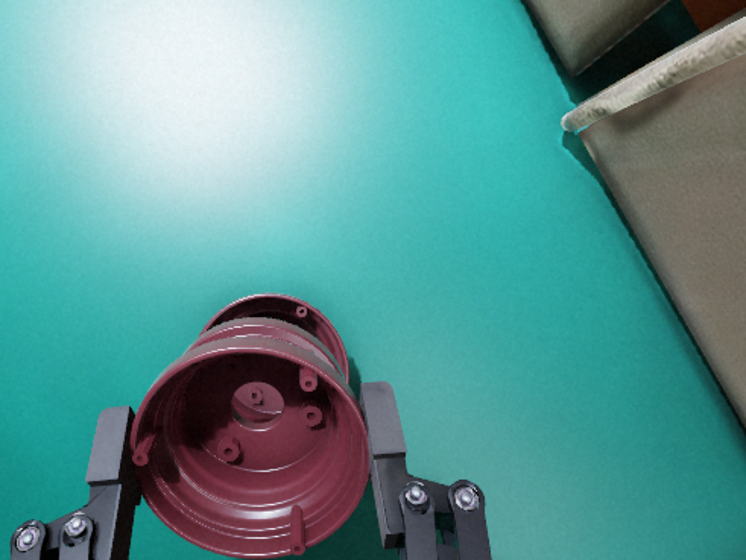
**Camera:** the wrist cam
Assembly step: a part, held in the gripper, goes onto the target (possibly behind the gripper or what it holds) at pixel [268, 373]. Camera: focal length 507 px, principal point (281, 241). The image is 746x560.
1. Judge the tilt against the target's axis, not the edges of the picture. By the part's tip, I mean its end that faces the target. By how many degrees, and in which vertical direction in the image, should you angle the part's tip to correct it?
16° down

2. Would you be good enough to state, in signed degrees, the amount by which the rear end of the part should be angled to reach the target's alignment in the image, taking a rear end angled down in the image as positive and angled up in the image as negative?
-16°

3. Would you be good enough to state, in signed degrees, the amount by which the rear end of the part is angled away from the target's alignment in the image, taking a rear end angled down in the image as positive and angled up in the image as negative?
+16°
